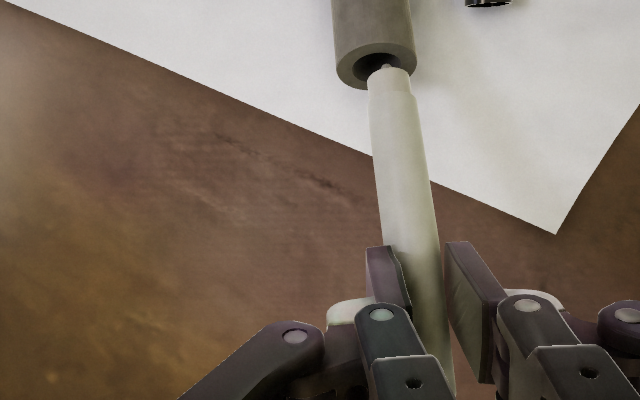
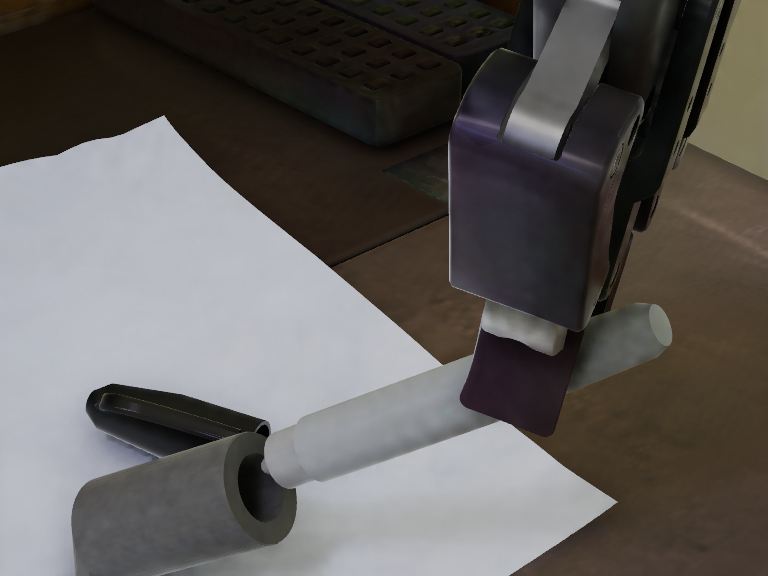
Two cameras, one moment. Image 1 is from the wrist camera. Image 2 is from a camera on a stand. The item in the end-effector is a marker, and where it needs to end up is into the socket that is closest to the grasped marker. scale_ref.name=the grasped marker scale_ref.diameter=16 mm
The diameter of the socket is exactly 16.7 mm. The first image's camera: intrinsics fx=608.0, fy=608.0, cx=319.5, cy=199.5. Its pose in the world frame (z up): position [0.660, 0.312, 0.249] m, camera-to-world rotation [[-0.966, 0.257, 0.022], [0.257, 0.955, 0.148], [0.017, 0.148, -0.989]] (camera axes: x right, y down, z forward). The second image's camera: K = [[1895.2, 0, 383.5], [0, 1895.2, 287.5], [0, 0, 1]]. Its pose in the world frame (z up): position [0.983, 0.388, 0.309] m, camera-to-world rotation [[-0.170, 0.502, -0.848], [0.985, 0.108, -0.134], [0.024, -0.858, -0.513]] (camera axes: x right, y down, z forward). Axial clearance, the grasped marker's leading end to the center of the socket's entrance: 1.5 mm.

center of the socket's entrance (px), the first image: x=376, y=68
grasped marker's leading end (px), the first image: x=386, y=64
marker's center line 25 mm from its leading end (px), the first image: x=394, y=129
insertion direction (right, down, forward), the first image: [-0.06, -0.92, 0.40]
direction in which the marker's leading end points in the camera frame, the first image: [-0.06, -0.90, 0.43]
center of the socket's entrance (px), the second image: x=260, y=487
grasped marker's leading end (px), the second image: x=263, y=467
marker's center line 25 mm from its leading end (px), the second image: x=345, y=438
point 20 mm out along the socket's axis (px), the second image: x=328, y=468
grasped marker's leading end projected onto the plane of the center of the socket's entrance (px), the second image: x=258, y=469
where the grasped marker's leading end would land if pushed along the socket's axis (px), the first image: x=385, y=61

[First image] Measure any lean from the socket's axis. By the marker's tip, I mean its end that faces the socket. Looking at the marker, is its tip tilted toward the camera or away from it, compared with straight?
away

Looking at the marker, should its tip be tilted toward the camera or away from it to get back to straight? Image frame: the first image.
toward

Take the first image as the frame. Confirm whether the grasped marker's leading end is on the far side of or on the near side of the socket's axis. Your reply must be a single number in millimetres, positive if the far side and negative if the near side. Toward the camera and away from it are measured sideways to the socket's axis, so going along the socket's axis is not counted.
-3.2

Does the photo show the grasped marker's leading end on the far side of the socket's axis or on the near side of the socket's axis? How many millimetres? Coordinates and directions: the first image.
near side, 3.2 mm

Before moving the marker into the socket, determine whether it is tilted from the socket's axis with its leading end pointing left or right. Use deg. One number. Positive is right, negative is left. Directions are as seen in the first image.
-1

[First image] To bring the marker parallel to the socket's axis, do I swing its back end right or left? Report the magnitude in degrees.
left, 1°

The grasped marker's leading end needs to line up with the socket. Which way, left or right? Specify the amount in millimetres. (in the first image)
left, 3.1 mm

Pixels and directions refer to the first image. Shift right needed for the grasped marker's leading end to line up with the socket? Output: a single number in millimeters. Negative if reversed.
-3.1

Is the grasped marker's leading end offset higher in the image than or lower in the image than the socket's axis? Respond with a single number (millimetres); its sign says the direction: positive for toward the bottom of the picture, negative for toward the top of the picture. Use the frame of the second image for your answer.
-4.4
